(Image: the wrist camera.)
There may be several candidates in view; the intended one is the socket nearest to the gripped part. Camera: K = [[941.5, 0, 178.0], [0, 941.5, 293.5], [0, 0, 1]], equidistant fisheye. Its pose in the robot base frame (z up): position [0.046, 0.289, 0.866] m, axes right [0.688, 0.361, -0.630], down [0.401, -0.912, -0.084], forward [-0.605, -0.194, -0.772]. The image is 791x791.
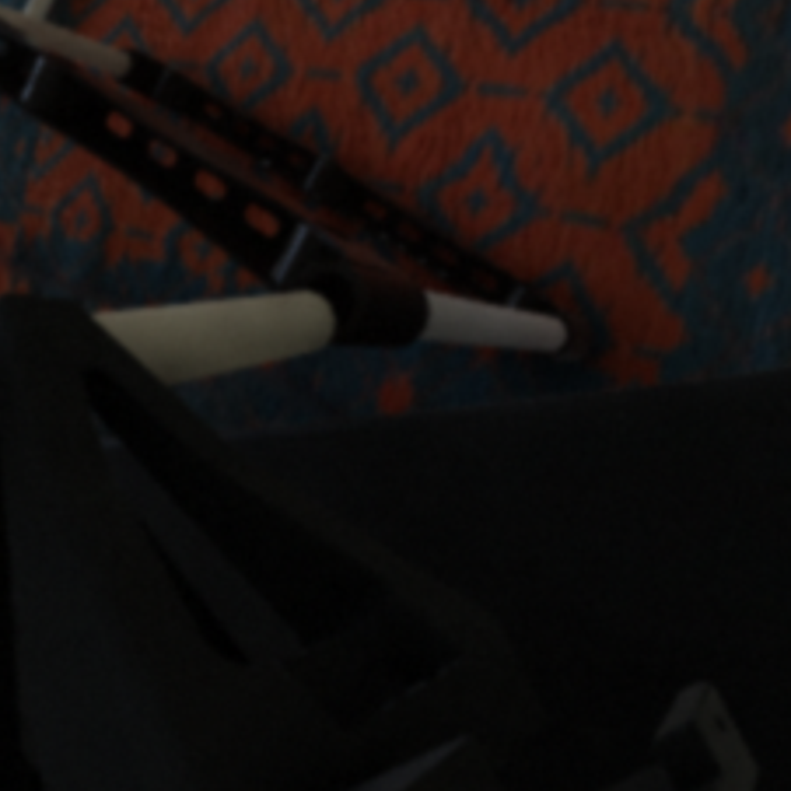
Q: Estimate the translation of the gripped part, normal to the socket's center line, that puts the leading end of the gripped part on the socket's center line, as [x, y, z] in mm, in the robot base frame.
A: [-0.4, 5.2, 0.0]
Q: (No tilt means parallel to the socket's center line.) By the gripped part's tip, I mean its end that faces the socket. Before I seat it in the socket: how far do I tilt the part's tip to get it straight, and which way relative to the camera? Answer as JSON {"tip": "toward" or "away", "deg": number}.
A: {"tip": "toward", "deg": 6.3}
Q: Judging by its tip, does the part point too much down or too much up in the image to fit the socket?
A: up
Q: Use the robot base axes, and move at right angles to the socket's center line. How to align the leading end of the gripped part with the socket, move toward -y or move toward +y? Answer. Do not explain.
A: +y
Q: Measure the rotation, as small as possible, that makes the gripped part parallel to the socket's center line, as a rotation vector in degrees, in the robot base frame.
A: [-5, -8, 0]
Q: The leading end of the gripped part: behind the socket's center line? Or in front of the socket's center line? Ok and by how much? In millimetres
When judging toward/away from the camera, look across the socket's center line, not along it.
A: 1.2 mm behind
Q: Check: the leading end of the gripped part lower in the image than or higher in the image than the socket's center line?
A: Lower
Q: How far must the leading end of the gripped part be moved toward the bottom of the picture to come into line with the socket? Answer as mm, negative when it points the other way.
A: -5.1
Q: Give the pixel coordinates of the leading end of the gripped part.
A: (306, 321)
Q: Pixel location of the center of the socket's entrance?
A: (328, 301)
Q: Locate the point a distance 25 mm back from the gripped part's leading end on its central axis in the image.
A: (251, 331)
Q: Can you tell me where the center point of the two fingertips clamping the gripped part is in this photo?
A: (2, 331)
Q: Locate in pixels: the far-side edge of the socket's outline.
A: (303, 298)
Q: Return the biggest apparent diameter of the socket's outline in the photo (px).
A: 60
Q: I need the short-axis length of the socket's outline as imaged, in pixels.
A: 51
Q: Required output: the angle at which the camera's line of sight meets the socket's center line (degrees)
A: 30.3
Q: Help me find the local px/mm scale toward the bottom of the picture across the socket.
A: 4.4
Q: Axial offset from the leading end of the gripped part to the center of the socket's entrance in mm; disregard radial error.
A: 6.3 mm
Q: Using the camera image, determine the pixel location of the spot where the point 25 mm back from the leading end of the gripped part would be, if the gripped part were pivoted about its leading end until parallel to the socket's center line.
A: (242, 314)
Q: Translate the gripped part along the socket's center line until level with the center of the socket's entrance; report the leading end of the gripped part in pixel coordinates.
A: (321, 323)
